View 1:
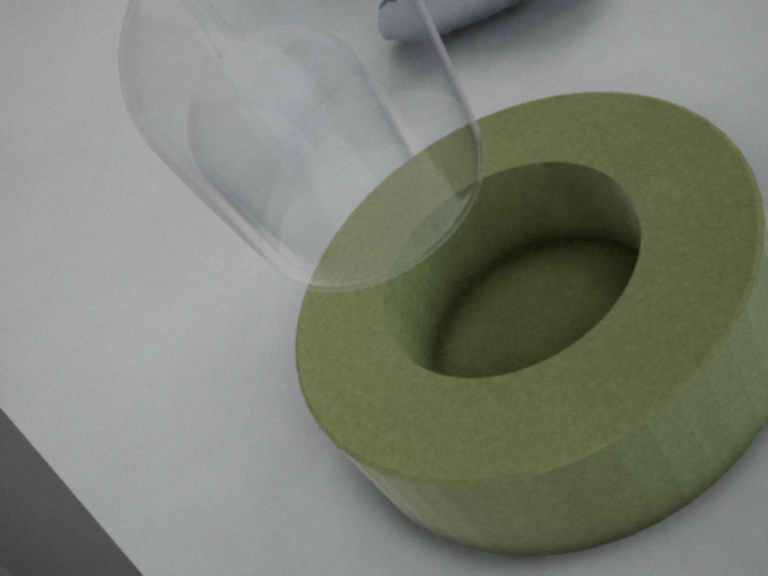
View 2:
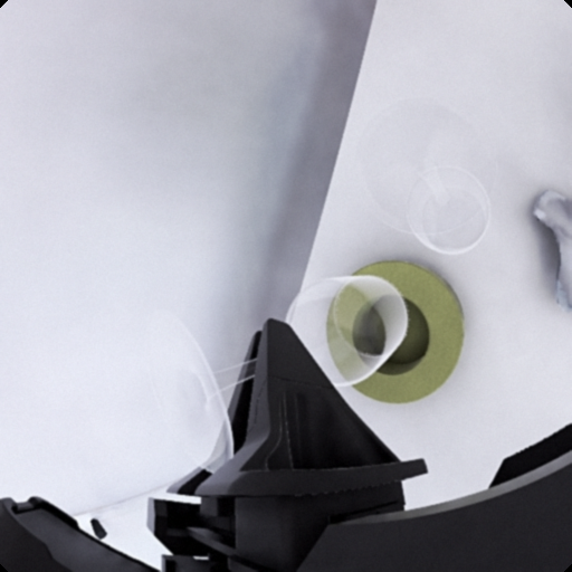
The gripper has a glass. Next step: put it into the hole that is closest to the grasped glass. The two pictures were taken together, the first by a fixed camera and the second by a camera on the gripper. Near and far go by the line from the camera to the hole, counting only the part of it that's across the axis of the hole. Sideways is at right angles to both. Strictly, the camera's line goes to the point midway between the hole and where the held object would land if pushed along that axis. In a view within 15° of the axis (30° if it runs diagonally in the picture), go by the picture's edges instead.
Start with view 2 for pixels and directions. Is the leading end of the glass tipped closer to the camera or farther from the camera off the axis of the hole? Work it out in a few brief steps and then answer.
Leading end at [370, 316]
50 mm back along its center line: [326, 337]
If it were straight, that would be at [332, 330]
The difference has a component of 8.1 px farther from the camera
At about 1.7 px/mm, that's 8.1 / 1.7 = 4.8 mm
Its rear end leans asin(4.8 / 50) = 6° that way, so its leading end points closer to the camera
Final answer: Closer
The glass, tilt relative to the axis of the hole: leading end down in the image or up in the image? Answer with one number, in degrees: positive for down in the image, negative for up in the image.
-2
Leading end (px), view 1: [370, 190]
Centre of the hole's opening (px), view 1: [504, 262]
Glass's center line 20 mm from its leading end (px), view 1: [326, 128]
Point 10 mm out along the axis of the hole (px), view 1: [487, 234]
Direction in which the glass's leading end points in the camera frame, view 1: [0.43, 0.55, 0.72]
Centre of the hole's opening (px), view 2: [389, 335]
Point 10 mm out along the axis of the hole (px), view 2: [384, 338]
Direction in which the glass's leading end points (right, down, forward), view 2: [0.68, -0.12, 0.72]
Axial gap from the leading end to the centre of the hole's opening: 29.9 mm
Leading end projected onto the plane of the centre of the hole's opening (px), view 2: [384, 310]
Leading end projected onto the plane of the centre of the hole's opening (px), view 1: [429, 275]
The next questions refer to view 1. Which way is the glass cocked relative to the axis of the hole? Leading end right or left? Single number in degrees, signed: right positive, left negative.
0
